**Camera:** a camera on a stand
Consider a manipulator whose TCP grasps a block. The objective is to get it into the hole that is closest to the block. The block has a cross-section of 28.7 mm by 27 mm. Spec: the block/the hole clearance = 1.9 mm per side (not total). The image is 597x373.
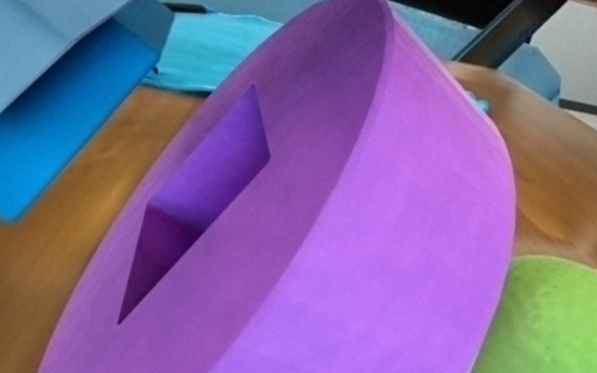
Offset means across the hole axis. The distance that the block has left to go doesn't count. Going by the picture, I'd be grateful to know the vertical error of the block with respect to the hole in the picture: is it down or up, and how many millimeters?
Up, 4 mm
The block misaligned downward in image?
No
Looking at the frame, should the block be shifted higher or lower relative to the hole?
Lower
